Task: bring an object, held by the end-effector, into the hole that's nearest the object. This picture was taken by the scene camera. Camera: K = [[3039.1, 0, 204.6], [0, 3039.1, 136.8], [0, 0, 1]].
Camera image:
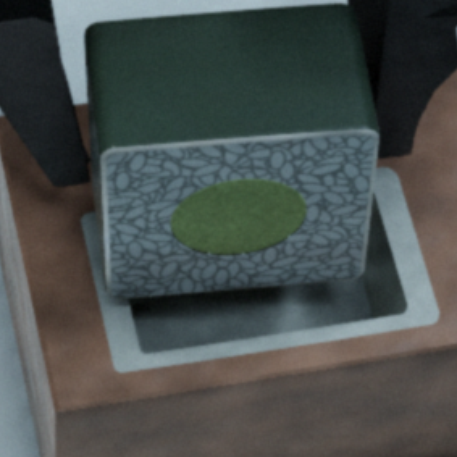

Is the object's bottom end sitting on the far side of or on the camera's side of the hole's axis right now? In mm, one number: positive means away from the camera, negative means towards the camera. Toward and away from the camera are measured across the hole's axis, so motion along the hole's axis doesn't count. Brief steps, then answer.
Leading end at (226, 233), hole at (258, 267)
Gap along the axis ≈ 1.7 mm
Pushed straight in, it lands at (226, 239)
Its miss has a component of 24.3 px away from the camera
Scale that way ≈ 5.83 px/mm
Offset = 24.3 / 5.83 = 4.2 mm
Final answer: 4.2

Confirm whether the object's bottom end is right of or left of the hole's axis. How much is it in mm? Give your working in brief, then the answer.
Leading end at (226, 233), hole at (258, 267)
Gap along the axis ≈ 1.7 mm
Pushed straight in, it lands at (226, 239)
Its miss has a component of 35.1 px left
Scale that way ≈ 7.02 px/mm
Offset = 35.1 / 7.02 = 5.0 mm
Final answer: Left, 5.0 mm

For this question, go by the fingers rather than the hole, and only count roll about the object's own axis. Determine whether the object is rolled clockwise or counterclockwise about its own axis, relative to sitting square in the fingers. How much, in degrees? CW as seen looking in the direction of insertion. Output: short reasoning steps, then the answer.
Across its leading end, its midline runs from (99, 243) to (353, 222)
Square in the fingers, that would run from (100, 248) to (352, 218)
So it's rolled about 2° clockwise
Final answer: Clockwise, 2°

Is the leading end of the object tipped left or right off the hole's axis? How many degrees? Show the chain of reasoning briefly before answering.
Leading end at (226, 233)
30 mm back along its center line: (234, 106)
If it were straight, that would be at (236, 107)
The difference has a component of 2.3 px left
At about 7.44 px/mm, that's 2.3 / 7.44 = 0.3 mm
Its upper end leans asin(0.3 / 30) = 1° that way, so its leading end points right
Final answer: Right, 1°

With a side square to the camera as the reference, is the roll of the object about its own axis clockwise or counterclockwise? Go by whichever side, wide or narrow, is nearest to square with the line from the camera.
Counterclockwise

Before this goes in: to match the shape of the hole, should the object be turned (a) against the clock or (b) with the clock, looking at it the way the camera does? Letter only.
a

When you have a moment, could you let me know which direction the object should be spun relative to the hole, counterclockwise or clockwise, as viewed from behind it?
Counterclockwise

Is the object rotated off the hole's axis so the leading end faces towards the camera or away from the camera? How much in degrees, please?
0°

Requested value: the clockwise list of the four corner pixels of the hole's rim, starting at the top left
(110, 222), (371, 182), (409, 313), (141, 355)

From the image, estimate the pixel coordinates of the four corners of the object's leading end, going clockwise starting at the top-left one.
(92, 186), (342, 165), (363, 281), (106, 303)

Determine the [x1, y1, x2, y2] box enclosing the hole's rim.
[110, 182, 409, 355]

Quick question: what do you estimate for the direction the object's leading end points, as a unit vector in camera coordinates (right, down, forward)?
[-0.03, 0.59, 0.80]

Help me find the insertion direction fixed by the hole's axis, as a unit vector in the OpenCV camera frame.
[-0.04, 0.59, 0.81]
